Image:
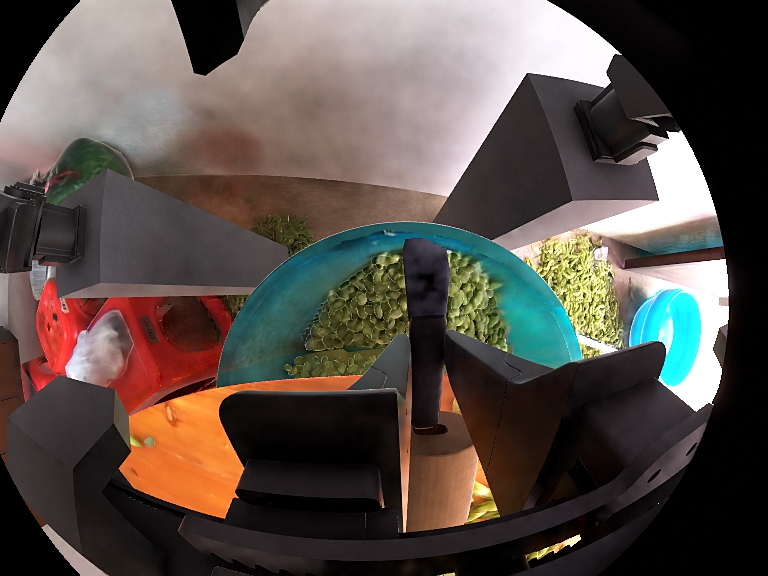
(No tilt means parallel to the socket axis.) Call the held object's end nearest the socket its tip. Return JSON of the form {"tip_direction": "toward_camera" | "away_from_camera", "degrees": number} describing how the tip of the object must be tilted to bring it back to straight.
{"tip_direction": "toward_camera", "degrees": 24}
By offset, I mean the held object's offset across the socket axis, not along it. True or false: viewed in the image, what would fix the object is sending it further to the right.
True
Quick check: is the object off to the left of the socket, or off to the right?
It's off to the left.
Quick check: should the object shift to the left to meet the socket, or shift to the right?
It should shift to the right.
